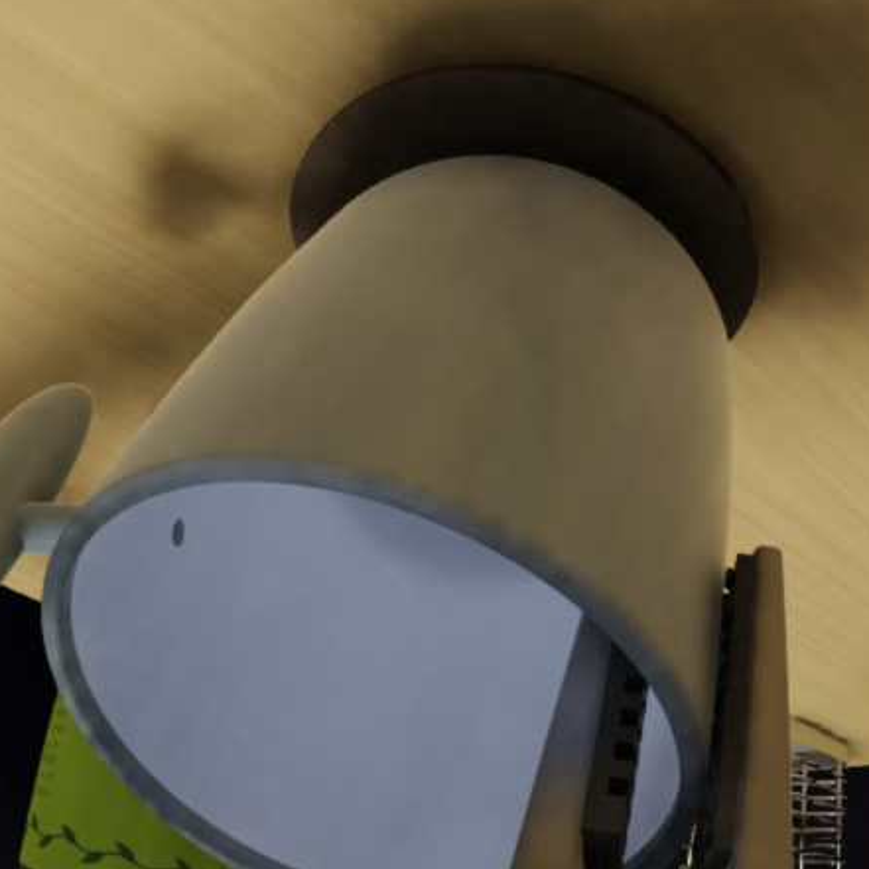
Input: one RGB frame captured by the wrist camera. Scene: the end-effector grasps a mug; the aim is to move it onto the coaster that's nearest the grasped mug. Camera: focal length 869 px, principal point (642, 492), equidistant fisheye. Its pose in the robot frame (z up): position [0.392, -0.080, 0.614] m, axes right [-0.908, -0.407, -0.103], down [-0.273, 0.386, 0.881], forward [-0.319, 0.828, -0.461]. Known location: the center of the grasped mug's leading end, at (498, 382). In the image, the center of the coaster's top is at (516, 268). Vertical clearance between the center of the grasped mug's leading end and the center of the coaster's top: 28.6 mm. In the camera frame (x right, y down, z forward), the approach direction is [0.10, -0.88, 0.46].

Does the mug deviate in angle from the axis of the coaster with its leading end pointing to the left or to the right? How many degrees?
right, 5°
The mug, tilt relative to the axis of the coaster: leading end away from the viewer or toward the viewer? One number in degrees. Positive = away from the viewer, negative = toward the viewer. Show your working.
If it were straight, the mug would be seen about 57° from end-on
It's seen about 29° from end-on
Its rear end leans 57 - 29 = 28° toward the viewer, so its leading end points away from the viewer
=> 28
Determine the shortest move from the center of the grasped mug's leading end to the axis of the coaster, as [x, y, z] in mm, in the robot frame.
[2.1, -0.4, 0.0]
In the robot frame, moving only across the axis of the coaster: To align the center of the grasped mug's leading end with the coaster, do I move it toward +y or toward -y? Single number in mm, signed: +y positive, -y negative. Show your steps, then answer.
Move to the right ≈ -2.0 mm, along [-0.99, -0.15, 0.00]
Move away from the viewer ≈ -0.7 mm, along [-0.15, 0.99, 0.00]
y: -2.0 × -0.15 + -0.7 × 0.99 = -0.4 mm
=> -0.4
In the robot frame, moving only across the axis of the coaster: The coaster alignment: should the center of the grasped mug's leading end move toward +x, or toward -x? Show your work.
Move to the right ≈ -2.0 mm, along [-0.99, -0.15, 0.00]
Move away from the viewer ≈ -0.7 mm, along [-0.15, 0.99, 0.00]
x: -2.0 × -0.99 + -0.7 × -0.15 = 2.1 mm
=> +x
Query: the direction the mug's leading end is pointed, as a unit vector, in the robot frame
[-0.16, 0.45, -0.88]
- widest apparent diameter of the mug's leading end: 452 px
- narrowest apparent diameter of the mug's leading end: 399 px
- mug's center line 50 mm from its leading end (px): (434, 535)
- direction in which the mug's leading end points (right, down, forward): [0.05, -0.55, 0.83]
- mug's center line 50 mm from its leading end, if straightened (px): (447, 625)
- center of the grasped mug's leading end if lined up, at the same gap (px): (489, 377)
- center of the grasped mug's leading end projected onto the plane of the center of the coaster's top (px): (524, 272)
